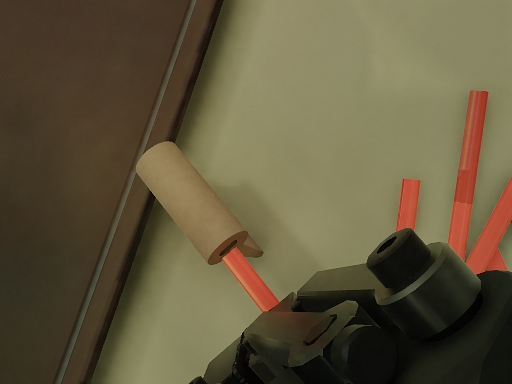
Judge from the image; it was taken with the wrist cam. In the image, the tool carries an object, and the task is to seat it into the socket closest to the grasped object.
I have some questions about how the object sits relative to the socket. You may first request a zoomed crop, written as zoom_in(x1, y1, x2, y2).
zoom_in(180, 210, 280, 310)
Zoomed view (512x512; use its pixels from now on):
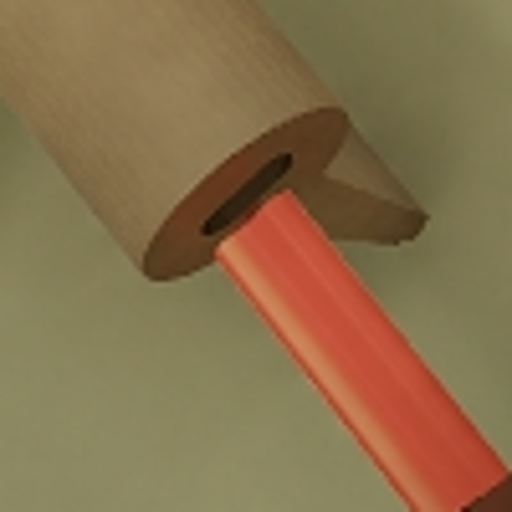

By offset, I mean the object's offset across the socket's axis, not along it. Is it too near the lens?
Yes
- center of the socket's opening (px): [247, 195]
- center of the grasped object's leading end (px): [252, 224]
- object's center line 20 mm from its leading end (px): [441, 466]
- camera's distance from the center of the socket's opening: 19.2 cm
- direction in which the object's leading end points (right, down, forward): [-0.60, -0.71, 0.35]
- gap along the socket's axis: 3.2 mm
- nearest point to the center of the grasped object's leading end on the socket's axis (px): [276, 230]
